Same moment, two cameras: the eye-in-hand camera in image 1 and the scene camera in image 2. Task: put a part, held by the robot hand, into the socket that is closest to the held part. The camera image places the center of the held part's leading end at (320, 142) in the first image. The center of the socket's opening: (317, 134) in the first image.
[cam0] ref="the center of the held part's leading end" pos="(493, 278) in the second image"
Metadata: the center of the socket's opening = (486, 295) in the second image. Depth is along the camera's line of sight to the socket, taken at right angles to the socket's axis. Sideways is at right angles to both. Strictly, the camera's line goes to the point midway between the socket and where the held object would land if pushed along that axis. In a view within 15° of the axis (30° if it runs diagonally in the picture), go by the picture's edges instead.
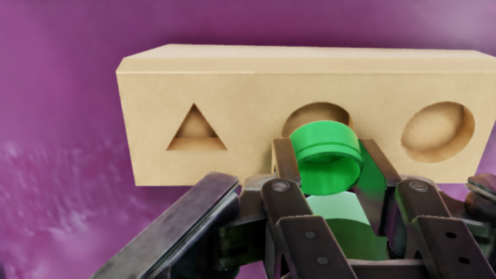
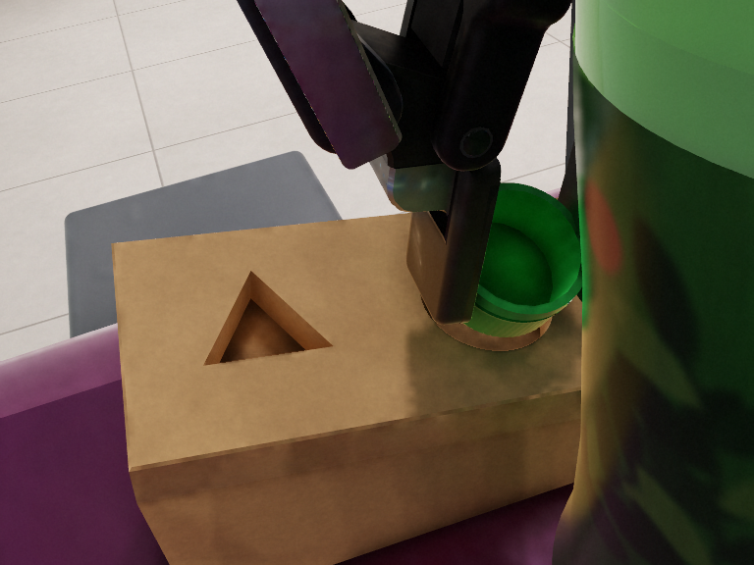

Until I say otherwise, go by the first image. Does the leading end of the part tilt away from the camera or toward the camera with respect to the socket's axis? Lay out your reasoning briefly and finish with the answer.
Leading end at (320, 142)
10 mm back along its center line: (323, 161)
If it were straight, that would be at (324, 156)
The difference has a component of 5.5 px away from the camera
At about 2.04 px/mm, that's 5.5 / 2.04 = 2.7 mm
Its rear end leans asin(2.7 / 10) = 16° that way, so its leading end points toward the camera
So: toward
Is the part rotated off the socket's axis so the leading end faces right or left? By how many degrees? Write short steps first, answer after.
Leading end at (320, 142)
10 mm back along its center line: (323, 161)
If it were straight, that would be at (324, 156)
The difference has a component of 2.8 px left
At about 2.59 px/mm, that's 2.8 / 2.59 = 1.1 mm
Its rear end leans asin(1.1 / 10) = 6° that way, so its leading end points right
So: 6 degrees right
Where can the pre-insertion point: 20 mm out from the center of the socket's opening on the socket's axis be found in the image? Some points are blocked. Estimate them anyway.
(326, 162)
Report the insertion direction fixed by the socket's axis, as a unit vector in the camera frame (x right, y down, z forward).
[-0.03, -0.55, 0.84]
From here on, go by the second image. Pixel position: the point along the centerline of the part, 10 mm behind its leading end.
(509, 259)
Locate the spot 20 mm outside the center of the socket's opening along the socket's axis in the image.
(510, 234)
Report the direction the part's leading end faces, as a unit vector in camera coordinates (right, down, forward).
[-0.19, 0.39, 0.90]
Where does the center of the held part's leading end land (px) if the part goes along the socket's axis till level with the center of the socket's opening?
(487, 294)
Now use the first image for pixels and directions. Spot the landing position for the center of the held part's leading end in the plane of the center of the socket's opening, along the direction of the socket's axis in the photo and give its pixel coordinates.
(318, 134)
